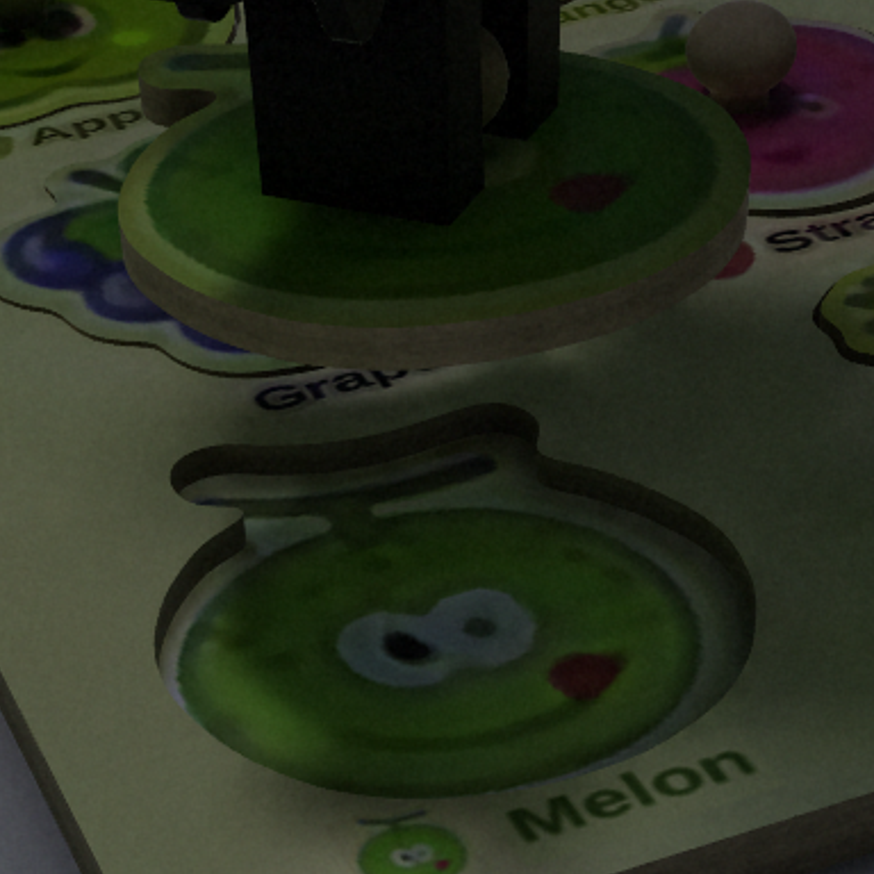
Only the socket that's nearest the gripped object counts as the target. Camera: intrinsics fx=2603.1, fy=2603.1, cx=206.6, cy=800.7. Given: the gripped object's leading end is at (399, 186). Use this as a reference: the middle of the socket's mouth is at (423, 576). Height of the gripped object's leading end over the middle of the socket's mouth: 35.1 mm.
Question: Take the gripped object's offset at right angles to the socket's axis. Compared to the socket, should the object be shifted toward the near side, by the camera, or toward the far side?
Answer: Toward the near side, 10.3 mm.

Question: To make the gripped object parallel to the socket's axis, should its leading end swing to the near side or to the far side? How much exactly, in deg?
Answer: far side, 1°
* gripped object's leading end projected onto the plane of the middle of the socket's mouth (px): (411, 514)
